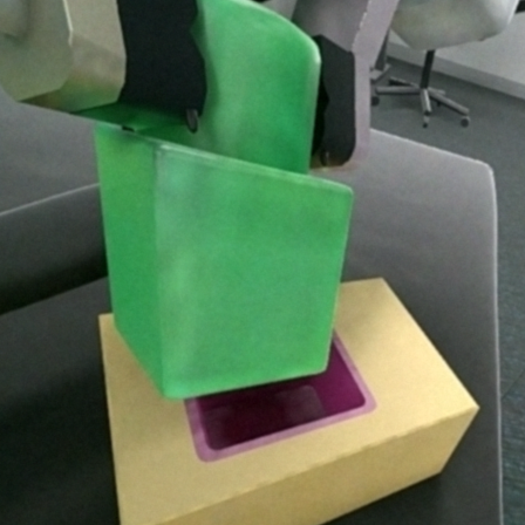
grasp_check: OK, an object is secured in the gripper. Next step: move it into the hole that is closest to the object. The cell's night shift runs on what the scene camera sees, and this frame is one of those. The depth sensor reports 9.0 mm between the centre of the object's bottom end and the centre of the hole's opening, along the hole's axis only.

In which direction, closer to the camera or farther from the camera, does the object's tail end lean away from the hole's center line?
farther
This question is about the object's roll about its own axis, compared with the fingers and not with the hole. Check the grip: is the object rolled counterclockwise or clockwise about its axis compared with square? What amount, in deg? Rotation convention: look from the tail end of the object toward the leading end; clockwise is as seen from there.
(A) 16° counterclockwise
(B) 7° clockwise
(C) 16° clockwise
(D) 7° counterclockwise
C
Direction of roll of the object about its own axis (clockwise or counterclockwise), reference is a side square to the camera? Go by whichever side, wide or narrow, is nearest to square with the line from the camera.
counterclockwise
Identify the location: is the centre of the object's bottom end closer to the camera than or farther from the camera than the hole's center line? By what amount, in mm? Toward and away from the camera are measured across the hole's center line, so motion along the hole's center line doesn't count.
closer, 1.7 mm
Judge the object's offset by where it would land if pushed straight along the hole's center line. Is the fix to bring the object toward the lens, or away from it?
Away from the lens, 1.7 mm.
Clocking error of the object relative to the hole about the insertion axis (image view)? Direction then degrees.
CCW 11 deg
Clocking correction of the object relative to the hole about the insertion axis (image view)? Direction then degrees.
CW 11 deg
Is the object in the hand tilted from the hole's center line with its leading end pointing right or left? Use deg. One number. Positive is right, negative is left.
-9
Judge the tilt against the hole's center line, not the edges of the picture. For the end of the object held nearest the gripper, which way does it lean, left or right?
right
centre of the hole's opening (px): (272, 369)
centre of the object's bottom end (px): (224, 351)
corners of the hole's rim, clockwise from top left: (177, 333), (316, 310), (369, 405), (208, 453)
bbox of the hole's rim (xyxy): [177, 310, 369, 453]
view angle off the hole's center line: 41°
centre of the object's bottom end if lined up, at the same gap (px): (271, 341)
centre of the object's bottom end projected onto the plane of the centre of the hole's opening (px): (229, 379)
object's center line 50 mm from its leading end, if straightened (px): (165, 40)
